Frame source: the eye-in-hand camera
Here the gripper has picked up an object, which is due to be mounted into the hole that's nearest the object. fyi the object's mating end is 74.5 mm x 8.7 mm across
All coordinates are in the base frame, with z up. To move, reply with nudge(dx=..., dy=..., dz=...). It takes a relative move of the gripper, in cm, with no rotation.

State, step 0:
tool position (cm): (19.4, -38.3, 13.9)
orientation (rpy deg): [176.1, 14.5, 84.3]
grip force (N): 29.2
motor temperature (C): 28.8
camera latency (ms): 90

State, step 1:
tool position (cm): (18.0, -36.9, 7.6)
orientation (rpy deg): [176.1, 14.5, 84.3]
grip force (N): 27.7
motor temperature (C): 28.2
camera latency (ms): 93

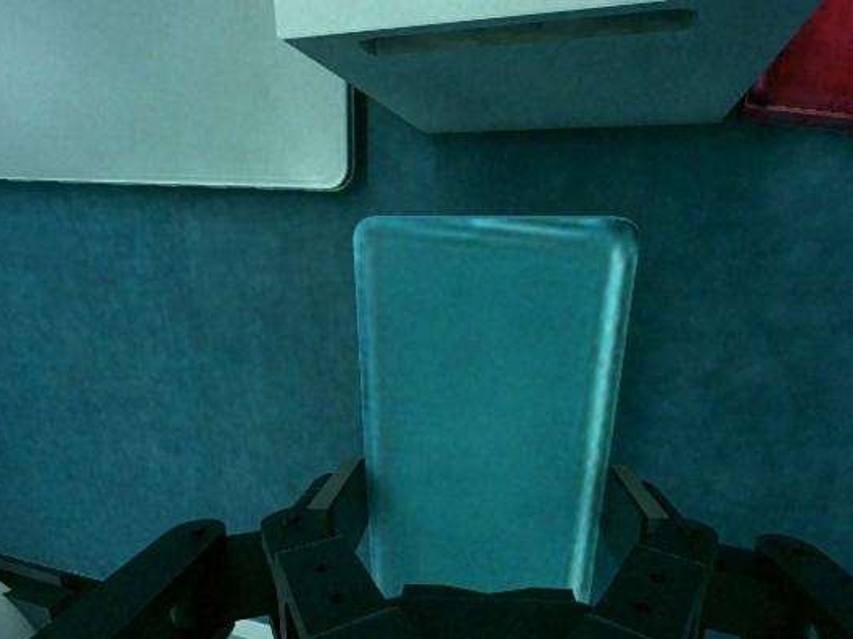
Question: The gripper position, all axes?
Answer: (18.0, -36.9, 7.6)
